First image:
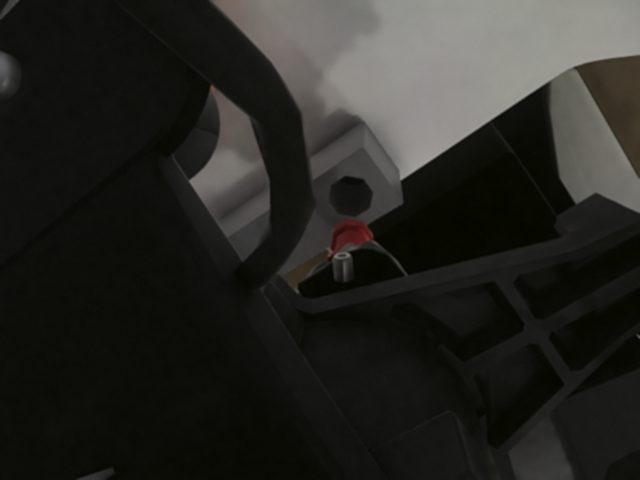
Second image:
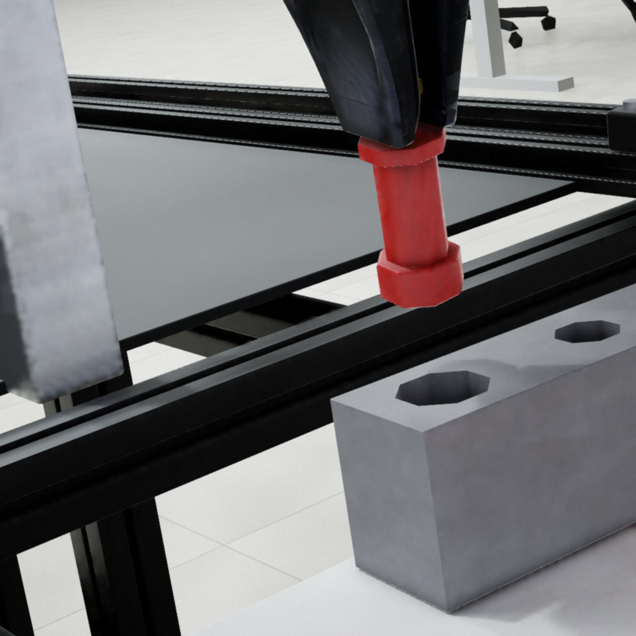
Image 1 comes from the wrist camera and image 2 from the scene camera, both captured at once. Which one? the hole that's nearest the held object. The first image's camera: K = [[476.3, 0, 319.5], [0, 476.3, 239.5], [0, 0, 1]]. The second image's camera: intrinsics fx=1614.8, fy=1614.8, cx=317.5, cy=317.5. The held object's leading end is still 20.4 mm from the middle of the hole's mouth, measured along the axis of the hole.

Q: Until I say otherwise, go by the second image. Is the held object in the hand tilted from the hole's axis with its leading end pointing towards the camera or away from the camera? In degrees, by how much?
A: away, 11 degrees
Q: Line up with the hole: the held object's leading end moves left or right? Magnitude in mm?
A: right, 1.6 mm
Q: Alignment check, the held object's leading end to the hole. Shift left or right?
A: right
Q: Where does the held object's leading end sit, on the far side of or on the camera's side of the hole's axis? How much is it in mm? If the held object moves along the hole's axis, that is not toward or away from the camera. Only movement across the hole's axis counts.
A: far side, 12.2 mm
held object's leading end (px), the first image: (351, 237)
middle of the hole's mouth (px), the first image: (350, 196)
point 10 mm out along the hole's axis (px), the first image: (349, 205)
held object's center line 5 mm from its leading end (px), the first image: (351, 241)
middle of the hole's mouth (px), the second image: (443, 387)
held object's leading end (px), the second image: (423, 290)
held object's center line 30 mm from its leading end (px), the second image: (406, 174)
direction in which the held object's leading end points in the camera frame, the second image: [0.15, 0.88, 0.46]
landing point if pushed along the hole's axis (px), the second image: (433, 371)
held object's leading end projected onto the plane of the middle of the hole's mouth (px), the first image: (353, 218)
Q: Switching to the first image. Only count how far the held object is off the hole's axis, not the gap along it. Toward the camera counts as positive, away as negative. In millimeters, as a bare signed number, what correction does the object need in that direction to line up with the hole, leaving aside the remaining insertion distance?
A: 12.1
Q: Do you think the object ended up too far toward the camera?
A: No
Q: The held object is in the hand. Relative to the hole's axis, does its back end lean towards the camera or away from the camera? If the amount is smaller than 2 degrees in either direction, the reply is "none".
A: towards
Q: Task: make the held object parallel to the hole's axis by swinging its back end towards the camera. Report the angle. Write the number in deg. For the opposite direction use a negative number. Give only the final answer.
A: -11
